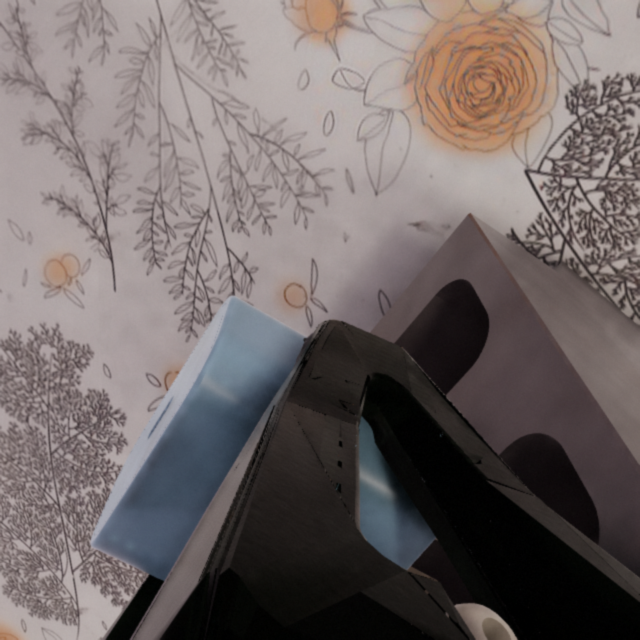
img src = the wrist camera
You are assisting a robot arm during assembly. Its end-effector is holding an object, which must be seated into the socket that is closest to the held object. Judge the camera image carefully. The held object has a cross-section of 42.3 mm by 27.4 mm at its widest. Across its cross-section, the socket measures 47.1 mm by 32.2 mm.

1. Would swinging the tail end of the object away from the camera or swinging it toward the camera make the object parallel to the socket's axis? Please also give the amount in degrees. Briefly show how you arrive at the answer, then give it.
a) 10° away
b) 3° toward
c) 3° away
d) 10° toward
If it were straight, the object would be seen about 51° from end-on
It's seen about 61° from end-on
Its tail end leans 61 - 51 = 10° away from the camera, so its leading end points toward the camera
Answer: d
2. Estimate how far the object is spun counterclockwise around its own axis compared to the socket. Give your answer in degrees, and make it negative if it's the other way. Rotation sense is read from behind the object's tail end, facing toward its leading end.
1
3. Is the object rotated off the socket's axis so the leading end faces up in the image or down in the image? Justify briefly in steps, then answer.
Leading end at (461, 573)
50 mm back along its center line: (202, 439)
If it were straight, that would be at (206, 460)
The difference has a component of 17.5 px up in the image
At about 6.77 px/mm, that's 17.5 / 6.77 = 2.6 mm
Its tail end leans asin(2.6 / 50) = 3° that way, so its leading end points down in the image
Answer: down
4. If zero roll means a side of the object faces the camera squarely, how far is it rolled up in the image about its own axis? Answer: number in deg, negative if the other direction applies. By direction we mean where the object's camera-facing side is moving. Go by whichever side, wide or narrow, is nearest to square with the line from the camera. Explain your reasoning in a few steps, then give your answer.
Across its leading end, its midline runs from (436, 599) to (487, 546)
Square to the camera, that would run from (444, 613) to (478, 534)
So it's rolled about 35° down in the image
Answer: -35
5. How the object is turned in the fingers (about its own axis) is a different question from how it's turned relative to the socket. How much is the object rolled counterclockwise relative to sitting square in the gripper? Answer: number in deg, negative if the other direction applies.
5
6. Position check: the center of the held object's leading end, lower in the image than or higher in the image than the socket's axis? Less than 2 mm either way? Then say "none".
lower
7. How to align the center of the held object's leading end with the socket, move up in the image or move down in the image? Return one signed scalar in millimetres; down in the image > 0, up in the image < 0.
-3.0
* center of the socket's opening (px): (481, 562)
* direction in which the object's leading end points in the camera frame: [0.85, 0.49, 0.21]
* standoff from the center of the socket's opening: 3.1 mm
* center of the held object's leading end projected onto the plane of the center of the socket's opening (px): (474, 579)
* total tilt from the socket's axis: 10°
